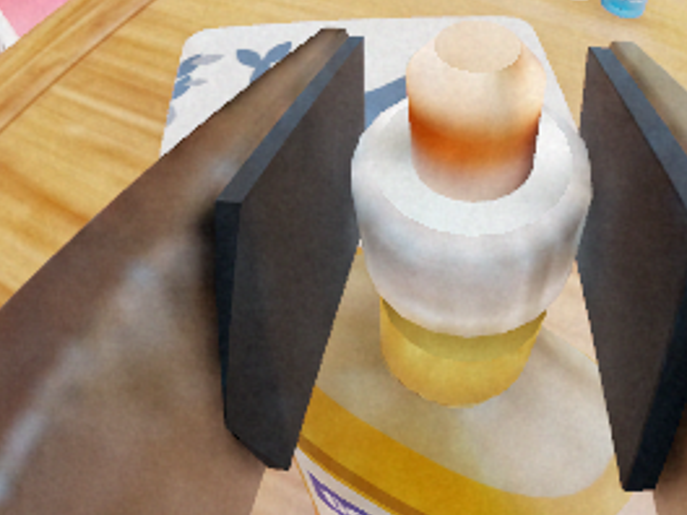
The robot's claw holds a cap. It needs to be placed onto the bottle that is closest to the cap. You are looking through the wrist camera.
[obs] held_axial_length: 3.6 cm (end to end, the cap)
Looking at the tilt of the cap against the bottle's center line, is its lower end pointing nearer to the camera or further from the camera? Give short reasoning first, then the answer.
Lower end at (469, 242)
30 mm back along its center line: (475, 88)
If it were straight, that would be at (497, 83)
The difference has a component of 7.6 px nearer to the camera
At about 5.47 px/mm, that's 7.6 / 5.47 = 1.4 mm
Its back end leans asin(1.4 / 30) = 3° that way, so its lower end points further from the camera
=> Further

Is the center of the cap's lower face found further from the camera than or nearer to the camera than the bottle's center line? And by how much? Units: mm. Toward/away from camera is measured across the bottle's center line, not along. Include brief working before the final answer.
Lower end at (469, 242), bottle at (465, 286)
Gap along the axis ≈ 3.8 mm
Pushed straight on, it lands at (466, 258)
Its miss has a component of 28.2 px further from the camera
Scale that way ≈ 5.47 px/mm
Offset = 28.2 / 5.47 = 5.2 mm
=> 5.2 mm further

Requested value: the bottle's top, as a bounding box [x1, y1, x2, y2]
[380, 220, 549, 361]

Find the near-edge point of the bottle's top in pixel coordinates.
(451, 361)

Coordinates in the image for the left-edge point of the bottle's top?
(381, 270)

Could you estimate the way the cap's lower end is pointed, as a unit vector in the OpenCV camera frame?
[-0.02, 0.62, 0.79]

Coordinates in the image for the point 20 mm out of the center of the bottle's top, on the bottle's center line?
(481, 197)

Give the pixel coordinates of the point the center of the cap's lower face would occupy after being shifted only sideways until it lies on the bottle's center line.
(468, 271)

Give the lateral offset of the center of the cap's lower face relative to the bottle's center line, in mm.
5.2
